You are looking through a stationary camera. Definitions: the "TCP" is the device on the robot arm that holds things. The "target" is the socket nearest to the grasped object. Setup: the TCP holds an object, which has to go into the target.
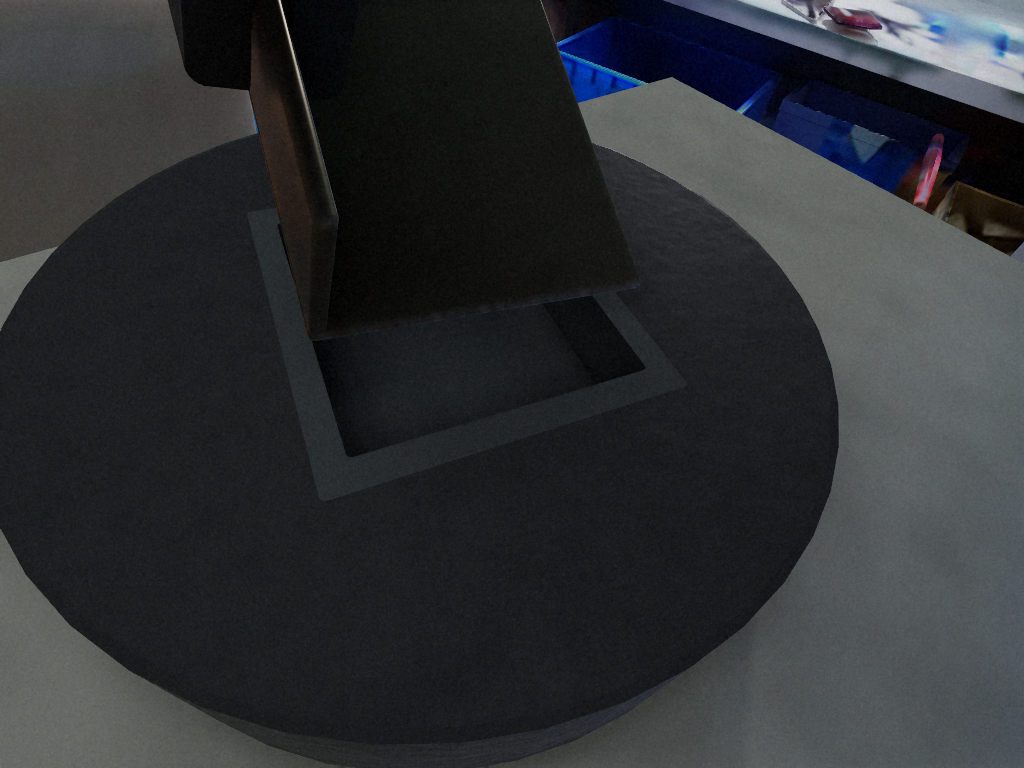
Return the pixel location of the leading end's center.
[439, 136]
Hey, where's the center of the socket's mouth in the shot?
[448, 291]
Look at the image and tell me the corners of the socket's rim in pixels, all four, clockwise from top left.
[276, 223], [510, 187], [647, 368], [347, 458]
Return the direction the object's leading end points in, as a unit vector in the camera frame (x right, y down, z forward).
[-0.34, 0.26, 0.90]
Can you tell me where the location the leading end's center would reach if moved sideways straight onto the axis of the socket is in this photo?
[450, 137]
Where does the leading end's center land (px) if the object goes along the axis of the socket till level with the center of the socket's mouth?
[440, 291]
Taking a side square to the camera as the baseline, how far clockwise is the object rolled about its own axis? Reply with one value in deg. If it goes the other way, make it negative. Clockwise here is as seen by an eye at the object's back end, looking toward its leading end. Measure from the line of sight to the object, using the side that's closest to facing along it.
-31
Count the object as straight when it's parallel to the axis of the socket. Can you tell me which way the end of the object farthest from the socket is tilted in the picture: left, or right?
Right
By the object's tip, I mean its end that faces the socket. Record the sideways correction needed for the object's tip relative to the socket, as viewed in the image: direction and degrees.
Right, 13°
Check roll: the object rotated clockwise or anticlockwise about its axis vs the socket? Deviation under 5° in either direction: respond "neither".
neither
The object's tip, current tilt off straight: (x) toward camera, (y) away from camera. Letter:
y
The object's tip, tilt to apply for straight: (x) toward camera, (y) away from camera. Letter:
x
